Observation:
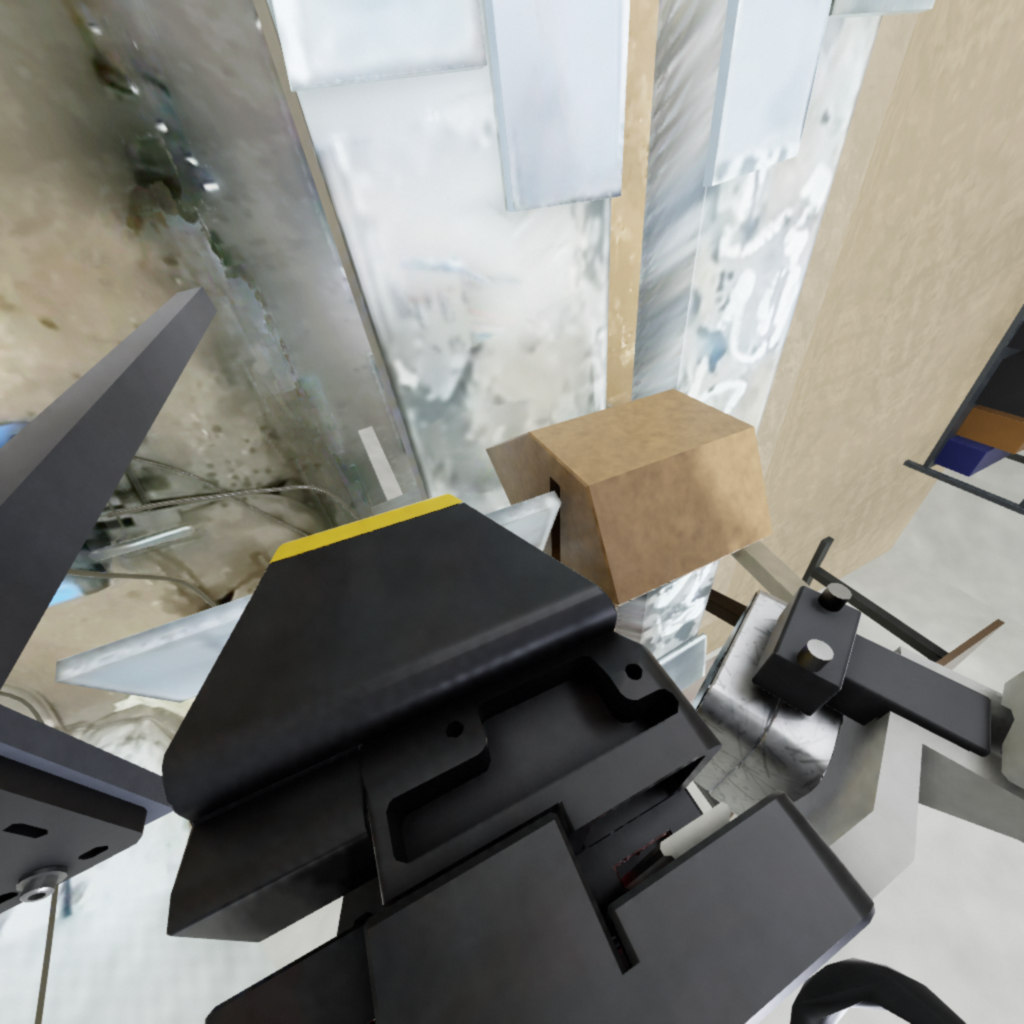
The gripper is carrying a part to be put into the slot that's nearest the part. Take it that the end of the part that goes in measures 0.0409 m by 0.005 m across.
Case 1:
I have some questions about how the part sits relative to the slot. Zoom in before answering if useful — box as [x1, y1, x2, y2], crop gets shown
[50, 220, 610, 780]
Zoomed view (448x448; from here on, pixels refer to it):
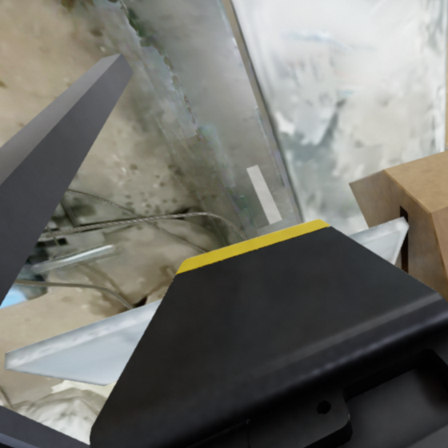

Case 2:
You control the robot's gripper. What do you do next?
Twist the part 22.0° anticlockwise, as seen from its tail end. Shift the part 2.2 mm toward the bottom of the picture and 2.5 mm toward the viewer. Then push it straight in.

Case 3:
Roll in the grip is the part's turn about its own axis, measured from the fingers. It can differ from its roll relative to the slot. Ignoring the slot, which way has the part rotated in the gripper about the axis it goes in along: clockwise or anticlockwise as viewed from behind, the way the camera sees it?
clockwise

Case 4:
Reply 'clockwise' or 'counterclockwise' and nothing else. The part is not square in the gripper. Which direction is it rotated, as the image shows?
clockwise
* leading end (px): [398, 246]
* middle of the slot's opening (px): [404, 249]
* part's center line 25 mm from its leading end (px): [344, 267]
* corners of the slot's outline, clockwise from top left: [399, 204], [407, 213], [408, 288], [401, 279]
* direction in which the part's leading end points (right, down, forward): [0.91, -0.32, 0.28]
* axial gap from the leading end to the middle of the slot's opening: 1.3 mm
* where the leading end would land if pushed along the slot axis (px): [400, 245]
